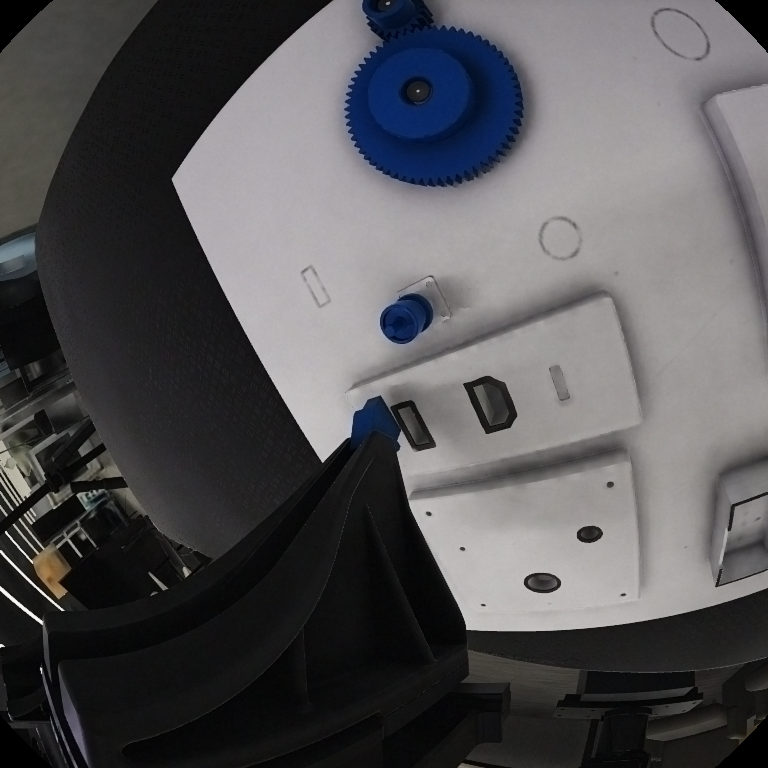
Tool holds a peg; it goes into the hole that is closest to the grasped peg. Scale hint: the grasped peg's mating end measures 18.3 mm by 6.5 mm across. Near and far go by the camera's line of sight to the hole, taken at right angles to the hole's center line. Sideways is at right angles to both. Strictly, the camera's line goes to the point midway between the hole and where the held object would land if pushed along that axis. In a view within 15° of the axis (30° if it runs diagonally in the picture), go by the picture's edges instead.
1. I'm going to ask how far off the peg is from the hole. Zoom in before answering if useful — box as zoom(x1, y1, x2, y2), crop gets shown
zoom(290, 320, 450, 480)
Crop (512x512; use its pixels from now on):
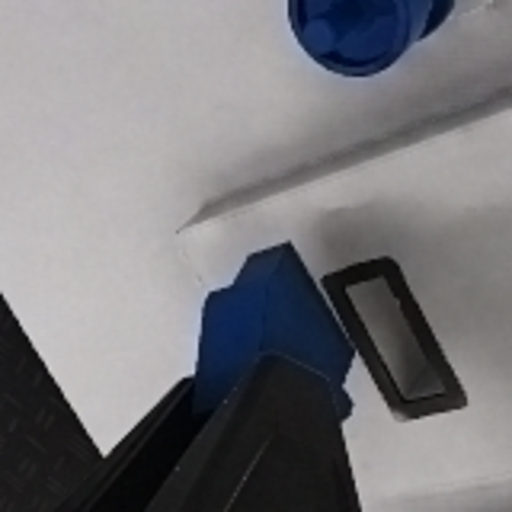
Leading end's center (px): [302, 304]
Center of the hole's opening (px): [394, 342]
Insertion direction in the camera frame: [0.42, -0.43, 0.80]
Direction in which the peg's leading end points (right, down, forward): [0.26, -0.51, 0.82]
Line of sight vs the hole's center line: 39 deg
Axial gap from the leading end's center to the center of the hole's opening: 7 mm
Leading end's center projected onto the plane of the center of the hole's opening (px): [326, 276]
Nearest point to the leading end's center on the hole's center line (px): [374, 372]
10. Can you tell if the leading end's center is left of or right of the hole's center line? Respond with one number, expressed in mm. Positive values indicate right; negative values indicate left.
-13
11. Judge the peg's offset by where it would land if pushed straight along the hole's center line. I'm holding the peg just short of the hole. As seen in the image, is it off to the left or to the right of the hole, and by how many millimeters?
To the left, 13 mm
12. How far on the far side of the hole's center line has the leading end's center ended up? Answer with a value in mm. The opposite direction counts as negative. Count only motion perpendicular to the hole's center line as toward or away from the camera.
-2
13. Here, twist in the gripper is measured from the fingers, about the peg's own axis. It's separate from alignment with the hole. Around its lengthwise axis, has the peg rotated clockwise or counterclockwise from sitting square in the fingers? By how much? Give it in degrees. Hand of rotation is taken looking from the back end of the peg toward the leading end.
2 deg clockwise
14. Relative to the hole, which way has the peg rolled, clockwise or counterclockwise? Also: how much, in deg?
3 deg clockwise
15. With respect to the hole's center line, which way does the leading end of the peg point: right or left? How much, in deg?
11 deg left
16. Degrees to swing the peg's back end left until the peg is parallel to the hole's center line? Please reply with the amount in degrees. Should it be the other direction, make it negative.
+11
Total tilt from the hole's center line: 11 deg
